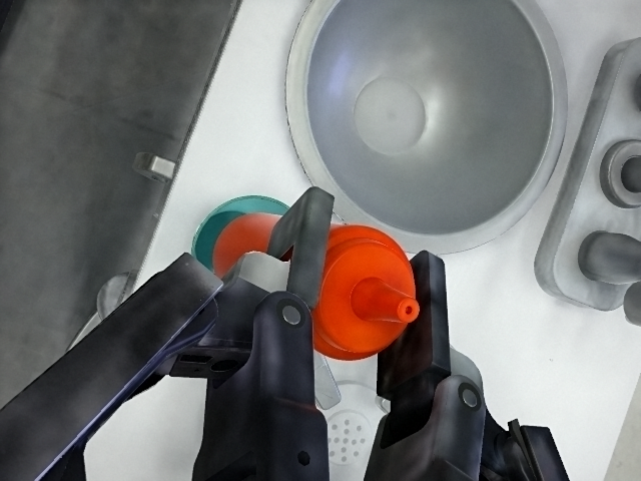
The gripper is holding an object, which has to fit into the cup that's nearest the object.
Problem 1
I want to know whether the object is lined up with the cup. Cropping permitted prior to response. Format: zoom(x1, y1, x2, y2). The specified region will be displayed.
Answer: zoom(110, 110, 440, 440)
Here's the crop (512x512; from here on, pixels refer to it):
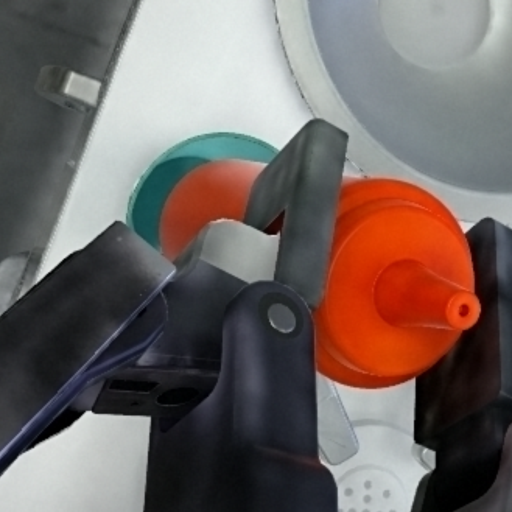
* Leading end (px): [228, 229]
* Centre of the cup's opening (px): [224, 229]
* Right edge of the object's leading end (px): [294, 226]
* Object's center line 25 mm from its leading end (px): [261, 241]
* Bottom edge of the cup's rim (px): [224, 321]
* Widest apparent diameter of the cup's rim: 187 px
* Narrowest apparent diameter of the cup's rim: 181 px
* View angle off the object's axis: 18 deg
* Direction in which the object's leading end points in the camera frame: [-0.39, -0.08, 0.92]
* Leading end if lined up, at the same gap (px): [226, 230]
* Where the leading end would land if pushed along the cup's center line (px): [225, 228]
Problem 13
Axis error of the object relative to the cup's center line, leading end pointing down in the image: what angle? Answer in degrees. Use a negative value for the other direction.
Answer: -1
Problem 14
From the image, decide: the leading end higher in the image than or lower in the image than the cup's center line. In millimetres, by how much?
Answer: 0.4 mm higher
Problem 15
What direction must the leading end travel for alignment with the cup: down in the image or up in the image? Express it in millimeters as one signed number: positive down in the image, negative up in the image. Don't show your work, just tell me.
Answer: 0.4
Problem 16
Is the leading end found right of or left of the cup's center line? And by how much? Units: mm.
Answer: 0.3 mm right
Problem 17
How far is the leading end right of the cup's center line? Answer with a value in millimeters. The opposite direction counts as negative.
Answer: 0.3
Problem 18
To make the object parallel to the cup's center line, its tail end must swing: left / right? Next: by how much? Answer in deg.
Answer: 7 deg left
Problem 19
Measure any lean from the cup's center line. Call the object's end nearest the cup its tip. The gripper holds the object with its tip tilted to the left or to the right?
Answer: The tip is tilted to the left.
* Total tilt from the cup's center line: 7 deg
